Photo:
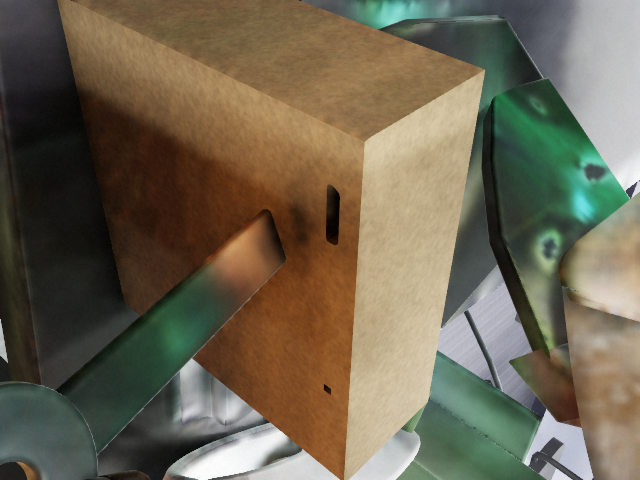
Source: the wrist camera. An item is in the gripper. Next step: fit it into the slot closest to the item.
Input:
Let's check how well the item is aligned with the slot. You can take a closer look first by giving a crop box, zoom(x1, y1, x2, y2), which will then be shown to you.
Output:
zoom(60, 100, 430, 470)
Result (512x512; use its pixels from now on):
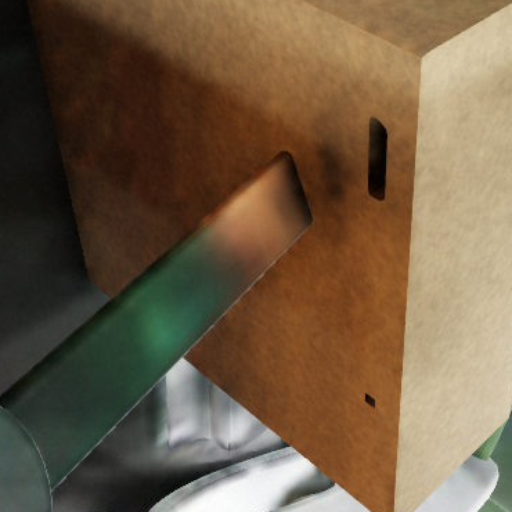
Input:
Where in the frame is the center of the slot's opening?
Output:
(377, 160)
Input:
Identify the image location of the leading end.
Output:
(301, 185)
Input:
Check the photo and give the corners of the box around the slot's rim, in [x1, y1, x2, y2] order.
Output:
[368, 117, 387, 200]
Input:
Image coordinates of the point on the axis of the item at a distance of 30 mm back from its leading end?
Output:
(88, 393)
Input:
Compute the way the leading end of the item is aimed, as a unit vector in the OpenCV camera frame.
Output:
[0.47, -0.51, 0.72]
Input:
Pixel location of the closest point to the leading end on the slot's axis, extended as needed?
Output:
(356, 174)
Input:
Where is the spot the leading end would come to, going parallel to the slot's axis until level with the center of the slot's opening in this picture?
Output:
(321, 172)
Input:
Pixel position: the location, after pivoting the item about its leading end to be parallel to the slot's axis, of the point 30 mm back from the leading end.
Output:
(21, 362)
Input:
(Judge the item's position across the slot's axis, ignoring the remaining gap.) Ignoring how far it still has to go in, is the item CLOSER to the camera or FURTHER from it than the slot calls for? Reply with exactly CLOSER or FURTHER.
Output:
FURTHER
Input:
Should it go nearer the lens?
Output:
Yes
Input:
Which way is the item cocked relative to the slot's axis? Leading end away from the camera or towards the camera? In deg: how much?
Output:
Away, 12°
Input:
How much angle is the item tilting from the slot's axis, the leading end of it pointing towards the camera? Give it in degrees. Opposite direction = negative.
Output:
-12
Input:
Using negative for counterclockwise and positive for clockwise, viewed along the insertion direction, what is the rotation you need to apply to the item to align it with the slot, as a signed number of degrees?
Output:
+22°
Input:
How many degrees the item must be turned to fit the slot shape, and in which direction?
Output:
22° clockwise
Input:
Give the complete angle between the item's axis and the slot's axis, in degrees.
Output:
15°
